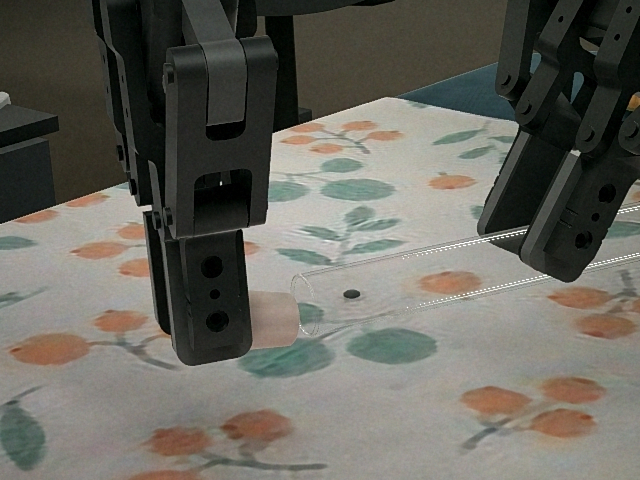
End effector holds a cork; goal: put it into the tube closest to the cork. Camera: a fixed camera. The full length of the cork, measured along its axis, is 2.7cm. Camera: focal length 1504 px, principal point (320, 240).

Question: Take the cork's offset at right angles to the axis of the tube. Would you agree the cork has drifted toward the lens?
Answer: Yes
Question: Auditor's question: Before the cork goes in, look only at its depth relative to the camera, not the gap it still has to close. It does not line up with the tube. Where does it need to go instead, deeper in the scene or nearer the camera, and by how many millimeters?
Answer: Deeper in the scene, 5.5 mm
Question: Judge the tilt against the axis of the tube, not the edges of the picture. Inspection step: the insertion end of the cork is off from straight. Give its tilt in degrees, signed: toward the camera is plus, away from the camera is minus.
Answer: -5°
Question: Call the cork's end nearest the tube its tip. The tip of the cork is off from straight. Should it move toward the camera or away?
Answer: toward
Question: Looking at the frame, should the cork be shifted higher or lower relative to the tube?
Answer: Higher
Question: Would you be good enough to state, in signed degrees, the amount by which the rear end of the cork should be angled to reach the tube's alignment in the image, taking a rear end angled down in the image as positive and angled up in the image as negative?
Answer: +11°
